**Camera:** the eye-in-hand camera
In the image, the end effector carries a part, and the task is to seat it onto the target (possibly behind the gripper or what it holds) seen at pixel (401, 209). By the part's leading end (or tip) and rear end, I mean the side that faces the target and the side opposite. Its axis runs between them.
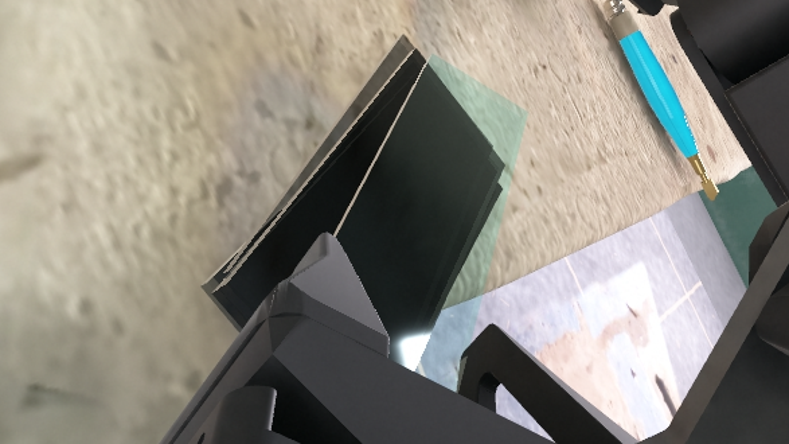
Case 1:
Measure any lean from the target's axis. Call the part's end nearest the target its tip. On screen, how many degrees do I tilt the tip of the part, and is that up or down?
14°, up
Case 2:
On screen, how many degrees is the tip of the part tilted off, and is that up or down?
14°, down
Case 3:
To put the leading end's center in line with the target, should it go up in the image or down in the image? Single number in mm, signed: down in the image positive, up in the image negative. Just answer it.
+0.6
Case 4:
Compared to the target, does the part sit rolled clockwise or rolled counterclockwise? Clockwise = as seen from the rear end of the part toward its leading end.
Counterclockwise
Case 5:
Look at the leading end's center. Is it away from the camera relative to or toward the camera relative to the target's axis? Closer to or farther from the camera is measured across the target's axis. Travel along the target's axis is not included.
Away
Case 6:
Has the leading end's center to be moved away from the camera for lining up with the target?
No
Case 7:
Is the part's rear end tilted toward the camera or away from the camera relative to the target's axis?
Toward
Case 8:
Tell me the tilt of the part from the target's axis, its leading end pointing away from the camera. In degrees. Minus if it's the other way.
+3
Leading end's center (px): (437, 188)
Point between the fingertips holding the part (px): (400, 297)
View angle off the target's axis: 54°
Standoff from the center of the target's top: 13.0 mm
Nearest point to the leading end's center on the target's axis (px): (429, 194)
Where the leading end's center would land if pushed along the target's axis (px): (409, 203)
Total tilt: 14°
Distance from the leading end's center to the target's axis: 6.0 mm
